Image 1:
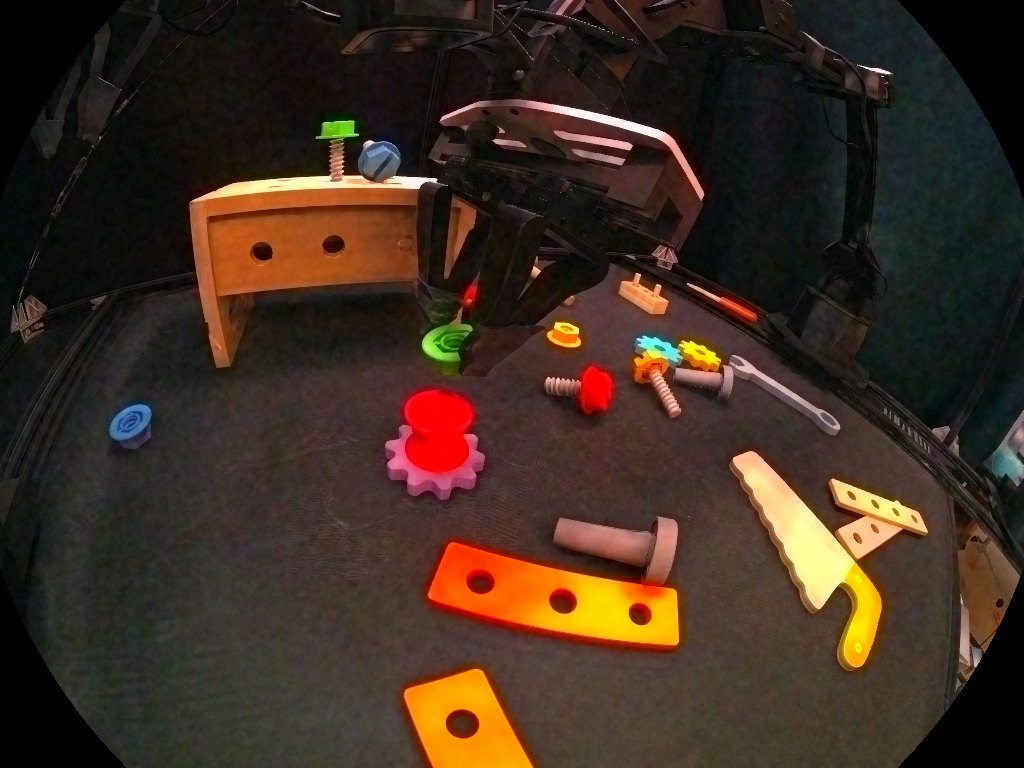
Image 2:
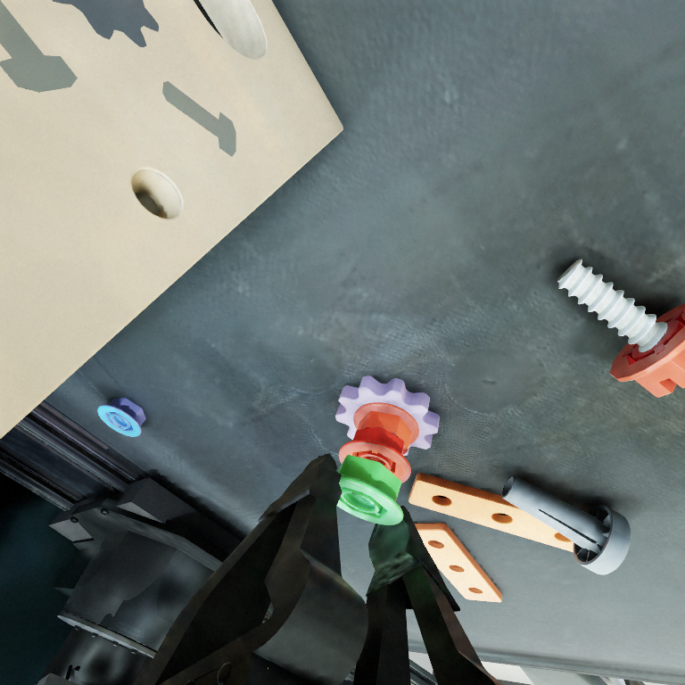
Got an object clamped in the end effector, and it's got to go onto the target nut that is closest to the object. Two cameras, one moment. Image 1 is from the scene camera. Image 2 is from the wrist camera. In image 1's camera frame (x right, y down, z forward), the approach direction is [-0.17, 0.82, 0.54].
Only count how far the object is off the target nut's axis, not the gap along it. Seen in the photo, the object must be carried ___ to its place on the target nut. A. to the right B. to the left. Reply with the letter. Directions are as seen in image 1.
B
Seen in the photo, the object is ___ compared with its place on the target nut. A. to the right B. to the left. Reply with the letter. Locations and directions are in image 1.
A
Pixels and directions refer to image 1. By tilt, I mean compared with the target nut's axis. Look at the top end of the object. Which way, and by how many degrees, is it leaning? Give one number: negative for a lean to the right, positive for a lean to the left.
+7.7°
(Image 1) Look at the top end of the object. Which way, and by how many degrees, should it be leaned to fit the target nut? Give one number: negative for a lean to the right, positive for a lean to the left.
-7.7°
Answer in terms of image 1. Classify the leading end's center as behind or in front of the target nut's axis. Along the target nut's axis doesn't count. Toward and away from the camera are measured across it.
behind
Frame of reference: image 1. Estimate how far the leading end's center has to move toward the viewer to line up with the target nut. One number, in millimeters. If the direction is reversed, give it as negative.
+20.8
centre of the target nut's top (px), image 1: (439, 410)
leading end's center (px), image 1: (456, 360)
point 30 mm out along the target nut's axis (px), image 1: (443, 358)
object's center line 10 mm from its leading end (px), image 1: (456, 344)
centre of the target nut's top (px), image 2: (373, 465)
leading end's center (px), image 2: (370, 473)
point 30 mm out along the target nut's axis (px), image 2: (356, 527)
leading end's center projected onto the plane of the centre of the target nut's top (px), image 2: (379, 439)
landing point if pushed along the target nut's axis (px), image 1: (454, 387)
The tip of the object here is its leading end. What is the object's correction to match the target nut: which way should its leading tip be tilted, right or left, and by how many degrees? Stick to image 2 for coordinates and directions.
Left, 5.7 degrees
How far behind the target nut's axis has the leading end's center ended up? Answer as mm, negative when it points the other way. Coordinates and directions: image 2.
-21.8
